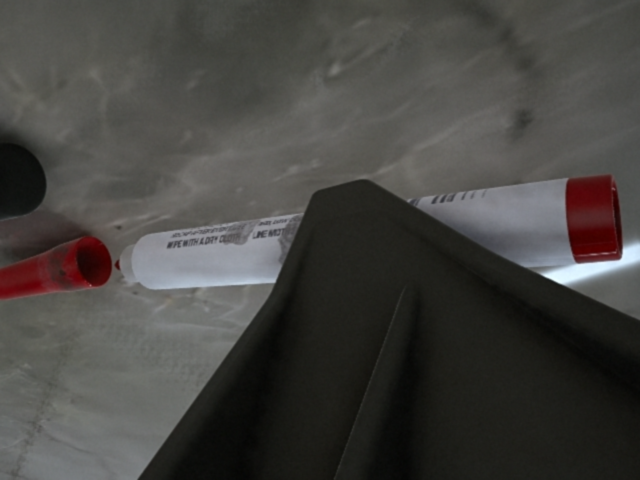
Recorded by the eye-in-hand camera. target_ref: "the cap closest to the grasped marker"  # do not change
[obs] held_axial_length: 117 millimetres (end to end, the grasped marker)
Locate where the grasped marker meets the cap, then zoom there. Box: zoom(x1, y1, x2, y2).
zoom(40, 190, 230, 380)
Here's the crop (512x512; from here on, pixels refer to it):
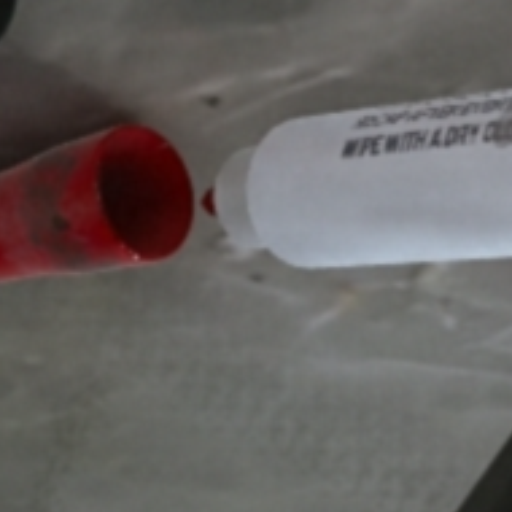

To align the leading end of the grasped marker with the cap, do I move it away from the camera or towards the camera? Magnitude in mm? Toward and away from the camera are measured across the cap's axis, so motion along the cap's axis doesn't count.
0.8 mm away

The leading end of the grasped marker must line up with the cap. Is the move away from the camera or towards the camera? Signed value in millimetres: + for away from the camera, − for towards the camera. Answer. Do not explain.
0.8

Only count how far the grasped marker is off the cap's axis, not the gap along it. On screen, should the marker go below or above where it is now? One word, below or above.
above

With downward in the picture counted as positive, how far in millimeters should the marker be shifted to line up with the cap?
-2.4 mm

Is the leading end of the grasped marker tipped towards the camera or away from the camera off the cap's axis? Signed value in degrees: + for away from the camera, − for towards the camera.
14

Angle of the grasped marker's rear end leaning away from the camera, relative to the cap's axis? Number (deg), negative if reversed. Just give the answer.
-14

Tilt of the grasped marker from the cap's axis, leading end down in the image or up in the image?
up

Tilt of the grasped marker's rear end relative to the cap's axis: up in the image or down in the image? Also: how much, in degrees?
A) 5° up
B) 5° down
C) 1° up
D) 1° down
B

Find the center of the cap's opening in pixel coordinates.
(146, 191)

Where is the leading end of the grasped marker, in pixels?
(203, 202)

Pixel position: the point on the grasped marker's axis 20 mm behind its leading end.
(344, 189)

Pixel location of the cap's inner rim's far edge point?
(189, 181)

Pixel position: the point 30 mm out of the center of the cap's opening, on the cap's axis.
(400, 127)

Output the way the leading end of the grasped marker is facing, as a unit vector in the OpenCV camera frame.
[-0.84, 0.09, 0.54]

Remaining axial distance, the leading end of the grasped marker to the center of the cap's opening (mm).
6.9 mm

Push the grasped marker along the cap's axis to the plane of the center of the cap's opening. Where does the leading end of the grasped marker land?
(147, 216)
